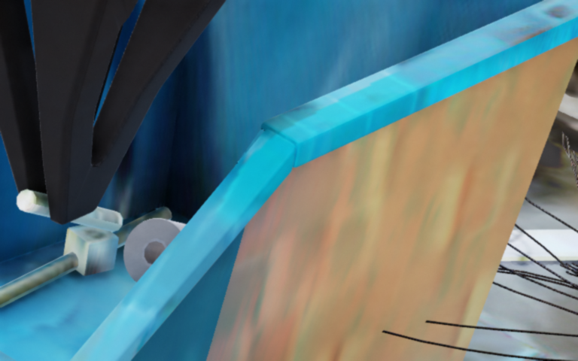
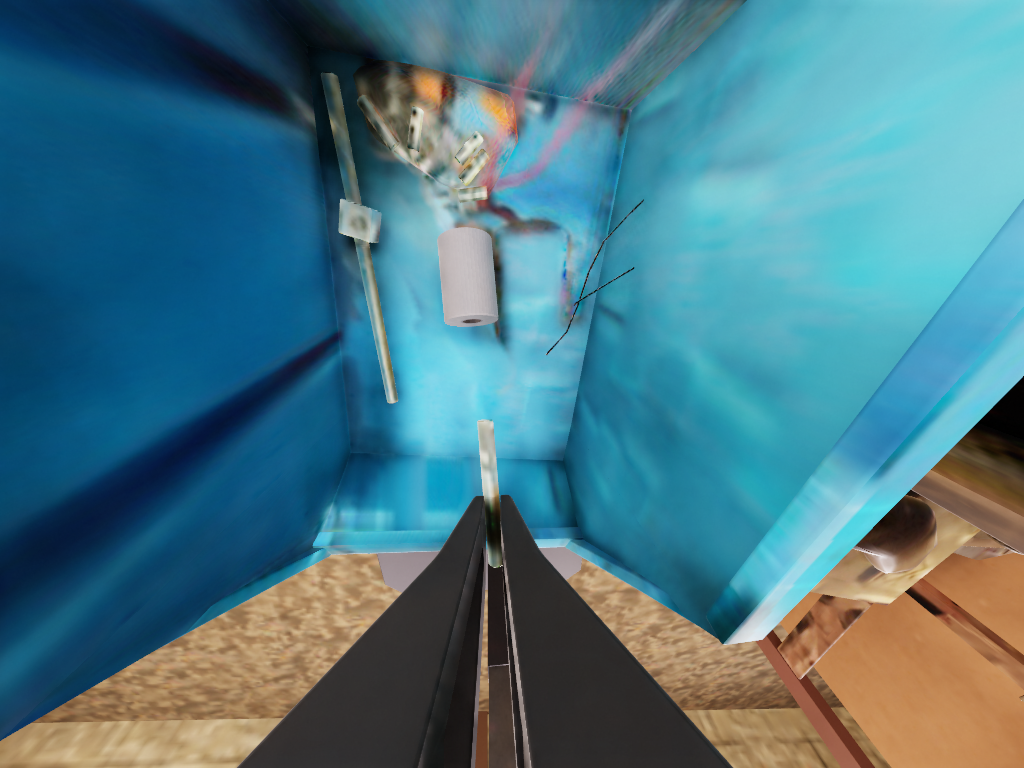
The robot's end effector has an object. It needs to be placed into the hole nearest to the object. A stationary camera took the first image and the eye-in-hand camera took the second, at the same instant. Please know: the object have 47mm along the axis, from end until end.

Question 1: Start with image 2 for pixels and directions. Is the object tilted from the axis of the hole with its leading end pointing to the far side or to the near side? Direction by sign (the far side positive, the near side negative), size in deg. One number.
+0.3
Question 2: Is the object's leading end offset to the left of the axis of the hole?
no
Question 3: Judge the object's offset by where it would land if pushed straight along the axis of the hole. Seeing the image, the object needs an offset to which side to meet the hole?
The left
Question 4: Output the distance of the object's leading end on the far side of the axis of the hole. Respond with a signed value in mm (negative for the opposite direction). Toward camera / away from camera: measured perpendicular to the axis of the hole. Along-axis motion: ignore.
-6
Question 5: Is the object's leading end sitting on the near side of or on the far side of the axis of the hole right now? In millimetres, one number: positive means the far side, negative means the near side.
-6
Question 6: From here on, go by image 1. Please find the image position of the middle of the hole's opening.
(155, 253)
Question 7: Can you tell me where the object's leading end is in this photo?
(114, 221)
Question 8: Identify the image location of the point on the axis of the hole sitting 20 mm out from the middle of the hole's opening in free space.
(122, 246)
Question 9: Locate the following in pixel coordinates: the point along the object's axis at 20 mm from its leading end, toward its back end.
(78, 212)
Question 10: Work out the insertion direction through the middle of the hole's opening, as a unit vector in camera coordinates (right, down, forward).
[0.36, 0.11, 0.93]
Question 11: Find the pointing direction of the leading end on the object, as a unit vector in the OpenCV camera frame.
[0.36, 0.12, 0.93]
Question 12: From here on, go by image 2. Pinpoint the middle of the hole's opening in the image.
(471, 321)
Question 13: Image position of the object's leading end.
(485, 419)
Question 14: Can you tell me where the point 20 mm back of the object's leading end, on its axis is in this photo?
(490, 481)
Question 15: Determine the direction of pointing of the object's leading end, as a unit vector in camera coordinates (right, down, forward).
[-0.08, -1.00, 0.01]
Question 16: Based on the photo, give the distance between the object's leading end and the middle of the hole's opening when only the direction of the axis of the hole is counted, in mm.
34
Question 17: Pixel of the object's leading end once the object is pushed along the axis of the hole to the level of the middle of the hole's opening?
(476, 316)
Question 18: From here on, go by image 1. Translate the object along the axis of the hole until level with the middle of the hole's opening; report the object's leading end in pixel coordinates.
(169, 233)
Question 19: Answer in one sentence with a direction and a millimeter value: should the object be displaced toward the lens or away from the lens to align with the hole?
It should be displaced 3 mm away from the lens.
